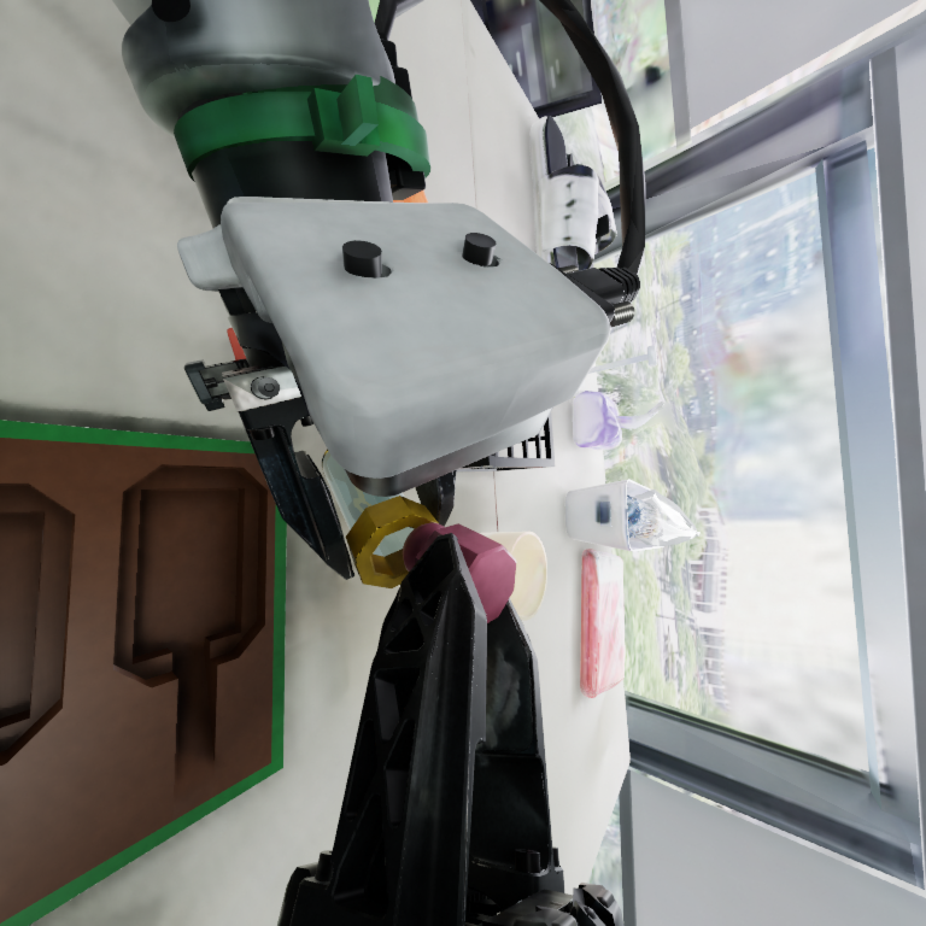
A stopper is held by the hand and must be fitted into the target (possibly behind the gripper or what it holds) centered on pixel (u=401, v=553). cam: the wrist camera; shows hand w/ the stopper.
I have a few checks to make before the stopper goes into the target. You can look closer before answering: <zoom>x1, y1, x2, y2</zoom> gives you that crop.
<zoom>290, 420, 530, 660</zoom>
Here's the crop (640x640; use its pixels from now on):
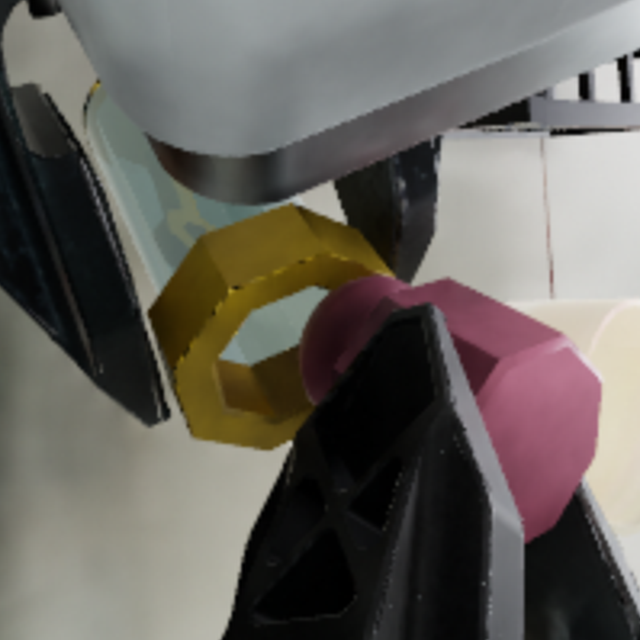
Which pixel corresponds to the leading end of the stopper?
x=350, y=337
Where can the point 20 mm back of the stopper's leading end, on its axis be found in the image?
x=436, y=391
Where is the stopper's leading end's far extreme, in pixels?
x=377, y=377
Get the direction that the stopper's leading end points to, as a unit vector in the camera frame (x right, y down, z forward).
[-0.66, -0.19, 0.72]
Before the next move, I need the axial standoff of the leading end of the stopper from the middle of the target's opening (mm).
3.1 mm
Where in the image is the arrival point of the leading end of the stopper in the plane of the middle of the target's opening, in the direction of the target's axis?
x=342, y=324
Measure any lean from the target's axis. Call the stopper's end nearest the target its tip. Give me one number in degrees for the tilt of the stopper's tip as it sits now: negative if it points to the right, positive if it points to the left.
+15°
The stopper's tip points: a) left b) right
a
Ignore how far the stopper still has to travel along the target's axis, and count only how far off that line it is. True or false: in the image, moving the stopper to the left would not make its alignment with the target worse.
True
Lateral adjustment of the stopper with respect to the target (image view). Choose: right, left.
Left
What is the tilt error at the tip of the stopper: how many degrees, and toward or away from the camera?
8° away from the camera
